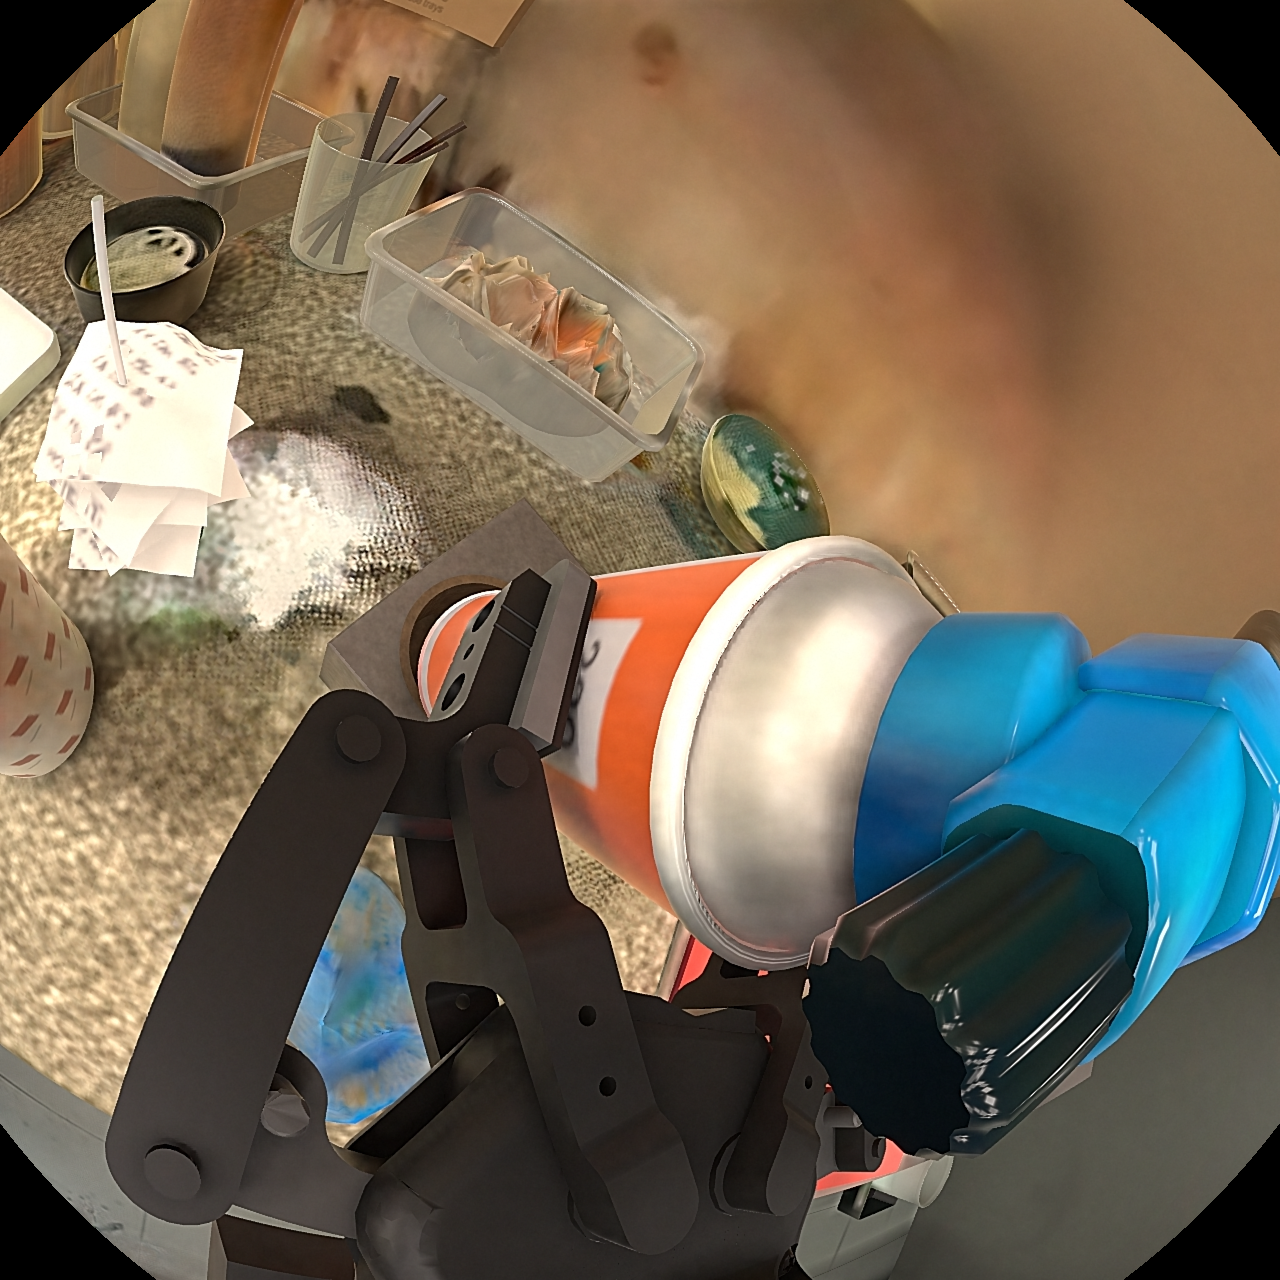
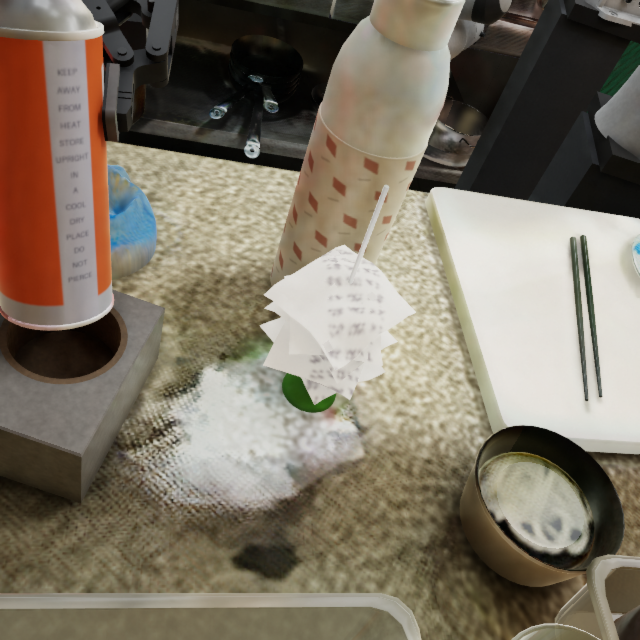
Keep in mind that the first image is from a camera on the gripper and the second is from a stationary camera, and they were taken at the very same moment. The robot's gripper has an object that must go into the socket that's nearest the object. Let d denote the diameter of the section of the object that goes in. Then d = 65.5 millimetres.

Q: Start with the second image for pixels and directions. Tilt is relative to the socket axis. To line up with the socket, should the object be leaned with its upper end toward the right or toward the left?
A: Its upper end should be leaned toward the right.

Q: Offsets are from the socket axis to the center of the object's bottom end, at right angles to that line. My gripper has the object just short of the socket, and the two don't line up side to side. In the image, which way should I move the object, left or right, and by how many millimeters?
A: Right, 4 mm

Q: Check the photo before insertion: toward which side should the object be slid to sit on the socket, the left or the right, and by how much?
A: The right, 4 mm

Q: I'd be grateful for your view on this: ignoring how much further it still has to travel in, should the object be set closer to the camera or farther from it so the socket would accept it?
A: closer

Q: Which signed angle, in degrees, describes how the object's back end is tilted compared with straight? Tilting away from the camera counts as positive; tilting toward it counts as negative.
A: +19.2°

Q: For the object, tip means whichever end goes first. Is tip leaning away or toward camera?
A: toward

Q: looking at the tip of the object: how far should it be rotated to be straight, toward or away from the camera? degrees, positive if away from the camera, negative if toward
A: +19.2°
